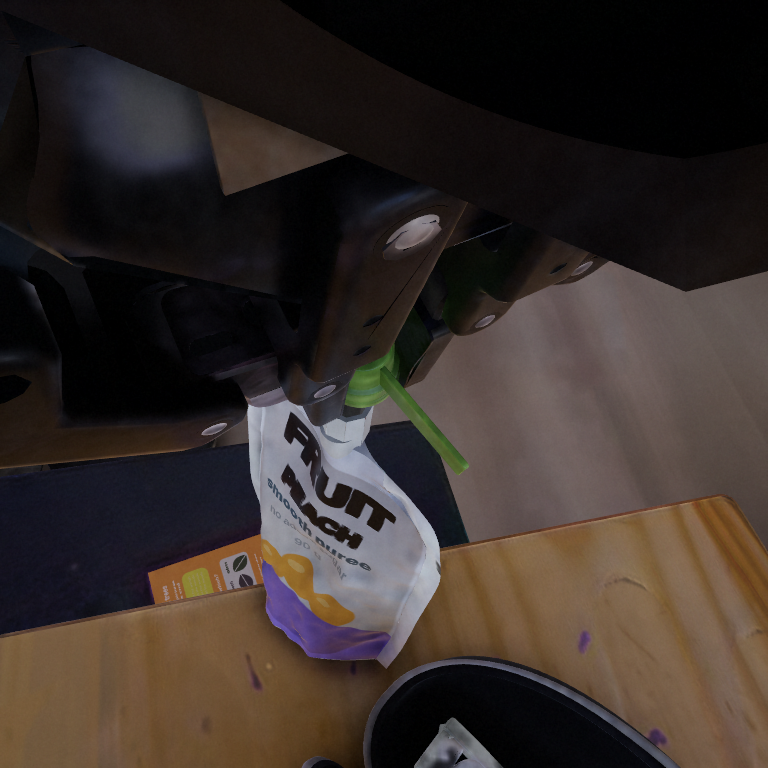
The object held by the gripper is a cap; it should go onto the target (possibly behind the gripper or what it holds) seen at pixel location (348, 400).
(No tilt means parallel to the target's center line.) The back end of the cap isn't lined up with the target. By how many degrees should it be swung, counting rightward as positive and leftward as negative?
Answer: +2.3°
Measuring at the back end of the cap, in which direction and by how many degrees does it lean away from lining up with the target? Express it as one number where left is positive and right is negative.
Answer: +2.3°
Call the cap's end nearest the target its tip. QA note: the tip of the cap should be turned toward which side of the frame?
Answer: Left
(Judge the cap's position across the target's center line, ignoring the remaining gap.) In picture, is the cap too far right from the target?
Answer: Yes
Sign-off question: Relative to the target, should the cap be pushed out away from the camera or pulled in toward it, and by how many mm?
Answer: In toward the camera, 2 mm
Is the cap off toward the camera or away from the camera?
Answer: away from the camera
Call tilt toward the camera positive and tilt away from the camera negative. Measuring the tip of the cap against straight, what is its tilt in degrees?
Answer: -22.9°
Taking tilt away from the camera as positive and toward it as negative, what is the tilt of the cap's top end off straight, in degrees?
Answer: -22.9°
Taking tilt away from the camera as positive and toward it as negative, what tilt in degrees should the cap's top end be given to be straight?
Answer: +22.9°
